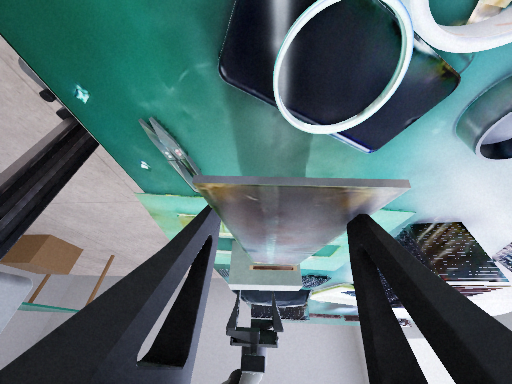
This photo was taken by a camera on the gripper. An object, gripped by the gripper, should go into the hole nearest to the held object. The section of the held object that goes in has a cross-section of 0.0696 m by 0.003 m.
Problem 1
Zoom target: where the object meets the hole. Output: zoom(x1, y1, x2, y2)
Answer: zoom(190, 130, 390, 330)
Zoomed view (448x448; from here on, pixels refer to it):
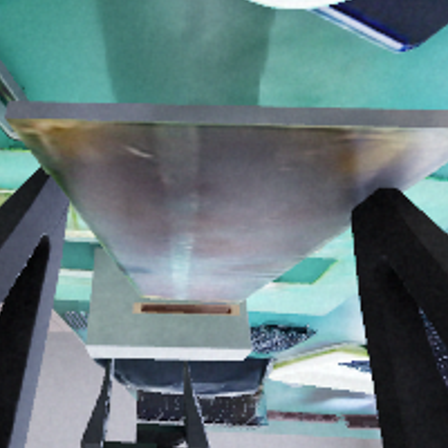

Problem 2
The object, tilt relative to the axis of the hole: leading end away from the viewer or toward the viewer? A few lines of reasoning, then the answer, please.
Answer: Leading end at (189, 298)
50 mm back along its center line: (191, 290)
If it were straight, that would be at (196, 273)
The difference has a component of 17.0 px toward the viewer
At about 1.59 px/mm, that's 17.0 / 1.59 = 10.7 mm
Its tail end leans asin(10.7 / 50) = 12° that way, so its leading end points away from the viewer
=> away

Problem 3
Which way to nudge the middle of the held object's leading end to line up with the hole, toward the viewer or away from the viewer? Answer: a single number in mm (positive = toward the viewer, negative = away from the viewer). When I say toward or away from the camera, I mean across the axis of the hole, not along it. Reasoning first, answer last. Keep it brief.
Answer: Leading end at (189, 298), hole at (186, 309)
Gap along the axis ≈ 48.9 mm
Pushed straight in, it lands at (183, 317)
Its miss has a component of 8.7 px toward the viewer
Scale that way ≈ 1.26 px/mm
Offset = 8.7 / 1.26 = 6.9 mm
=> -6.9

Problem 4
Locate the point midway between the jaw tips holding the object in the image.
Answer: (207, 185)

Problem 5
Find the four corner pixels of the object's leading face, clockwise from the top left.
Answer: (141, 293), (238, 299), (239, 303), (140, 297)

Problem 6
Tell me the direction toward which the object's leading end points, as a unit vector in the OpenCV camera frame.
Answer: [0.06, 0.44, 0.90]
